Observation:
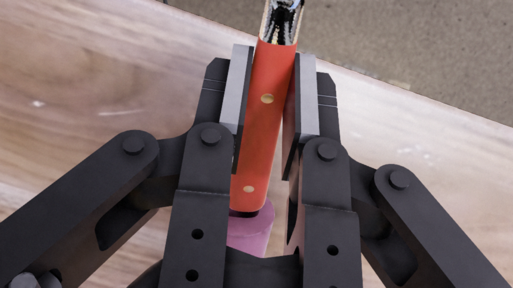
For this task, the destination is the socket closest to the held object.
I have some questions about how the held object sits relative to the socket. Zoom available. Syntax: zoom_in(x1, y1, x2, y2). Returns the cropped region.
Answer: zoom_in(110, 30, 350, 270)
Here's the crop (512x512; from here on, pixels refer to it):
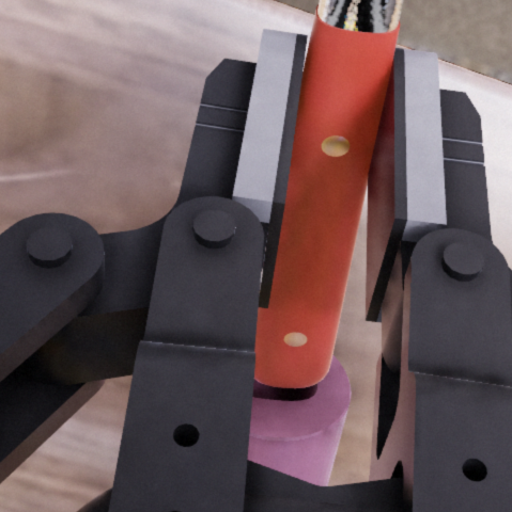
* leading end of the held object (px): (283, 376)
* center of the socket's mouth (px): (273, 379)
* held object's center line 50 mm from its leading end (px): (320, 203)
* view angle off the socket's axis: 47.0 deg
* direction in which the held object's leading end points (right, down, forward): [-0.14, 0.68, 0.72]
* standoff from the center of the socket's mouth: 6 mm
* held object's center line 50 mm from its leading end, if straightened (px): (327, 169)
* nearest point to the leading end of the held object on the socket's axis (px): (278, 357)

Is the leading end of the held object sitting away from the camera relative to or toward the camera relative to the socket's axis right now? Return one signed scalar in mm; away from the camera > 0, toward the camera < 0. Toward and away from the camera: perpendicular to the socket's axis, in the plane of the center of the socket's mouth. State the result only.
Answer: -5

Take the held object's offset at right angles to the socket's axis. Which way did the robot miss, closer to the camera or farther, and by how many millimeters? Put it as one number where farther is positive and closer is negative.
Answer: -5 mm

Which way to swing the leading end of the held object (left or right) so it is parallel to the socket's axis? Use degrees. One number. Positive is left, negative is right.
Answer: 0.1

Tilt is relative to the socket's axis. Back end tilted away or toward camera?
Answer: toward

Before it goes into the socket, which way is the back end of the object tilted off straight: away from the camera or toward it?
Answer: The back end is tilted 11.0° toward the camera.
